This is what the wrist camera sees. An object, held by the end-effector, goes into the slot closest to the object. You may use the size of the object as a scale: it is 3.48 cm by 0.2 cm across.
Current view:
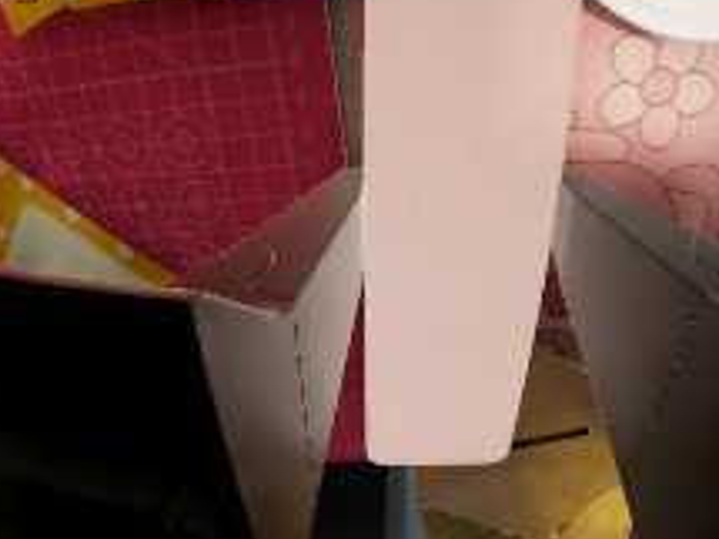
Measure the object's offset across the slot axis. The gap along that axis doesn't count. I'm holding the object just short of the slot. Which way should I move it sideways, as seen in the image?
Right.
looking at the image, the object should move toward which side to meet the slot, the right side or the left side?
the right side
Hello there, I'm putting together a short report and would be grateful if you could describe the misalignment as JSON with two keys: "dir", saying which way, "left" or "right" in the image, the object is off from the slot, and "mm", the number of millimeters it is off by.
{"dir": "left", "mm": 22}
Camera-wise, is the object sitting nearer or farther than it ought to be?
nearer
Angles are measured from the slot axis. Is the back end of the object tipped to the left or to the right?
right
